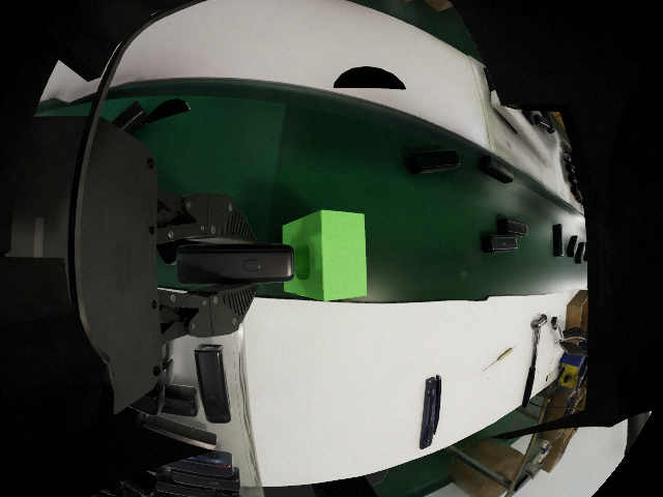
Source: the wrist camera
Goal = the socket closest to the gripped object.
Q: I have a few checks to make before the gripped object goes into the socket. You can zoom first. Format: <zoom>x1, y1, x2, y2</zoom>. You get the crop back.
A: <zoom>120, 120, 330, 330</zoom>
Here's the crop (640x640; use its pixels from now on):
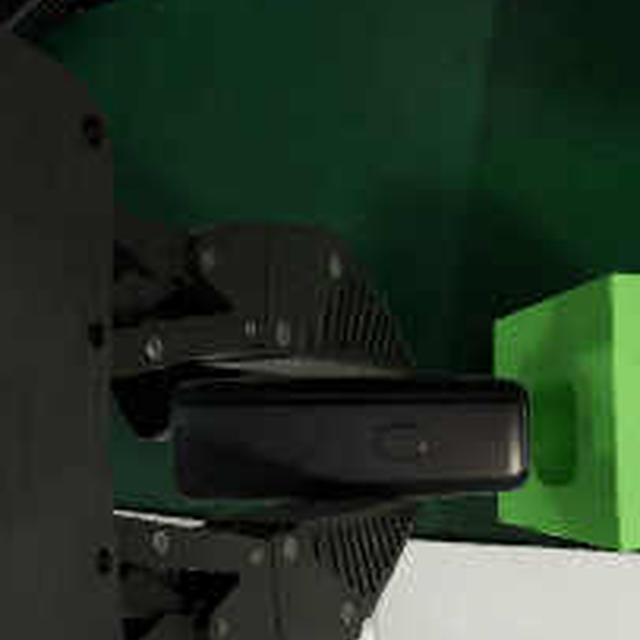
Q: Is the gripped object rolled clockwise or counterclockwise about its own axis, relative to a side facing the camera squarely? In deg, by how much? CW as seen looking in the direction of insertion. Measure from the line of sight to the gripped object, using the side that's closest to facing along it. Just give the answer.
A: 6 deg clockwise
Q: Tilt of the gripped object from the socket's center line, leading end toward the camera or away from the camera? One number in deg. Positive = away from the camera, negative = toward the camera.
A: -9
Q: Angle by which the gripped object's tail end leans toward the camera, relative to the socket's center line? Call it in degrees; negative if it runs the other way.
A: -9
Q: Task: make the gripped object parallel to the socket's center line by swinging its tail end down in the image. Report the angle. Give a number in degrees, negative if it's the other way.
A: 0
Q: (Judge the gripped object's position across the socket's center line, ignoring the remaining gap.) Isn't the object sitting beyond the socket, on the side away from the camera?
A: No
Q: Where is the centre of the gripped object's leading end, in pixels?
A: [522, 431]
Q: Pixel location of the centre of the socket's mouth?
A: [552, 431]
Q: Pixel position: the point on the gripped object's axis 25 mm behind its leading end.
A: [435, 434]
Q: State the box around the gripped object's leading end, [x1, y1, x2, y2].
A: [510, 381, 535, 488]
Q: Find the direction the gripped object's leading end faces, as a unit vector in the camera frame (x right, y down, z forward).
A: [0.92, -0.01, 0.39]
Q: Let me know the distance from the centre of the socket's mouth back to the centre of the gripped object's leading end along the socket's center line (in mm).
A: 16.7
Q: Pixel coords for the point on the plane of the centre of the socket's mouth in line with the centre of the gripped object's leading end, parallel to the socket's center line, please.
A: [574, 430]
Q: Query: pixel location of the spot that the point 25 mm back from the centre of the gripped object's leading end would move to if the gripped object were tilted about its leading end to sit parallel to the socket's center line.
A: [438, 433]
